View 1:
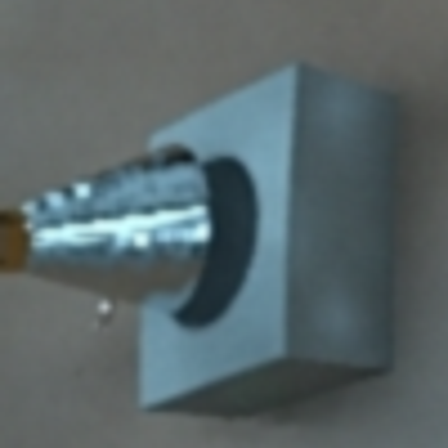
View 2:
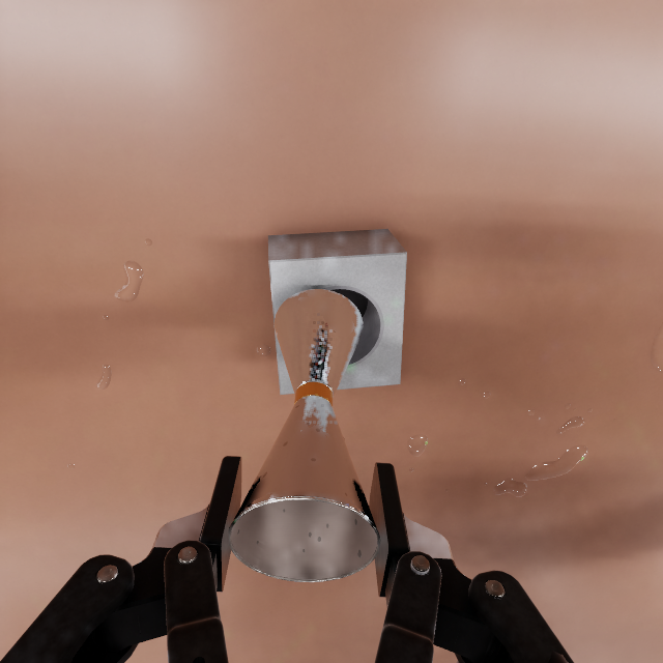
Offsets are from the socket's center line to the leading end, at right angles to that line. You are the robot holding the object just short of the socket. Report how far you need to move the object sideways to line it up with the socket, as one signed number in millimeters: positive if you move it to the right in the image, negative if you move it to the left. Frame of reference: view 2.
+9 mm
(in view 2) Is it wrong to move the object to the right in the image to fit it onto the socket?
No
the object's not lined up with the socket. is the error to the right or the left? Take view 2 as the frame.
to the left
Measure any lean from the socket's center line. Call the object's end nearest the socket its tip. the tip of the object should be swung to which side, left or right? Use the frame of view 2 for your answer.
left
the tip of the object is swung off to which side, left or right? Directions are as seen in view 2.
right
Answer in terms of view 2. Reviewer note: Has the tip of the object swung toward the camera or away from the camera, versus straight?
The tip has swung 7° toward the camera.
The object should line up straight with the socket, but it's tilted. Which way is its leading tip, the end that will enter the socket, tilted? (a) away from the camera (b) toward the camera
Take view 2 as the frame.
b
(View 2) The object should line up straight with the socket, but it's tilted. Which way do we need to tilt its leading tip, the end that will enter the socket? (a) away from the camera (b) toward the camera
a
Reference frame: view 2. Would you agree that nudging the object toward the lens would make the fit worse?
Yes
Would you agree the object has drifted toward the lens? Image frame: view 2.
Yes
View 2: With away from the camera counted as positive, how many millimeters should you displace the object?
8 mm
